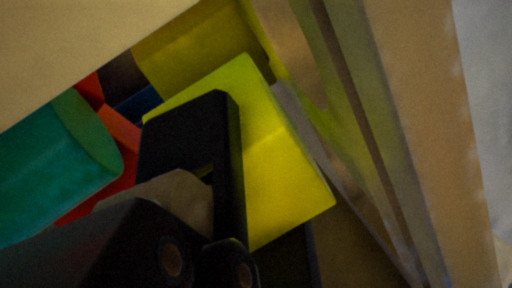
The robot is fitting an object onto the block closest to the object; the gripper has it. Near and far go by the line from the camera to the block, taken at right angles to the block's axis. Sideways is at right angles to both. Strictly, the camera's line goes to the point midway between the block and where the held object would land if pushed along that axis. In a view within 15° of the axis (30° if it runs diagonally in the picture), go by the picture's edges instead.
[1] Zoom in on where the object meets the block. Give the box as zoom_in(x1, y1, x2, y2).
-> zoom_in(70, 0, 340, 270)
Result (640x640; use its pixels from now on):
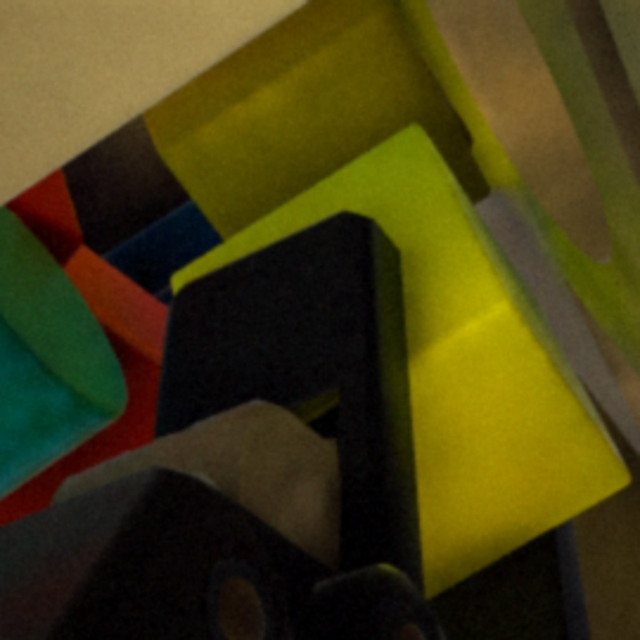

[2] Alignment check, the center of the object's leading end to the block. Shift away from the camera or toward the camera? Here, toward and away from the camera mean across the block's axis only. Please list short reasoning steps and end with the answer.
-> Leading end at (362, 287), block at (338, 177)
Gap along the axis ≈ 11.9 mm
Pushed straight on, it lands at (328, 231)
Its miss has a component of 41.0 px away from the camera
Scale that way ≈ 7.3 px/mm
Offset = 41.0 / 7.3 = 5.6 mm
Answer: toward

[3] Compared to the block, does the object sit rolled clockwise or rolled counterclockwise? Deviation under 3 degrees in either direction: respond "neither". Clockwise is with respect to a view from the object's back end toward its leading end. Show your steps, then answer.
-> Across its leading end, its midline runs from (247, 358) to (481, 215)
Matched to the block, that would run from (243, 353) to (484, 220)
So it's rolled about 4° counterclockwise
Answer: counterclockwise

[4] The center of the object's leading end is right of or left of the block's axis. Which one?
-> left

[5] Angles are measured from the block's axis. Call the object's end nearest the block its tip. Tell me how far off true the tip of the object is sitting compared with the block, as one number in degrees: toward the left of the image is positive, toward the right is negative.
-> -7°

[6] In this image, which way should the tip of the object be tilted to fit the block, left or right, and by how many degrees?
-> Left, 7 degrees

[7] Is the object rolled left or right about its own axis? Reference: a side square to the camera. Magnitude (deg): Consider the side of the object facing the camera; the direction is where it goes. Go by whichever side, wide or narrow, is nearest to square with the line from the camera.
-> left, 14 degrees

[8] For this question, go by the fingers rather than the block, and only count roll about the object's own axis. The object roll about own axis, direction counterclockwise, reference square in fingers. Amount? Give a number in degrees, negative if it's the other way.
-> -1
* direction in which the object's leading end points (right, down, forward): [-0.27, -0.64, 0.72]
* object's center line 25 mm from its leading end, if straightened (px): (449, 433)
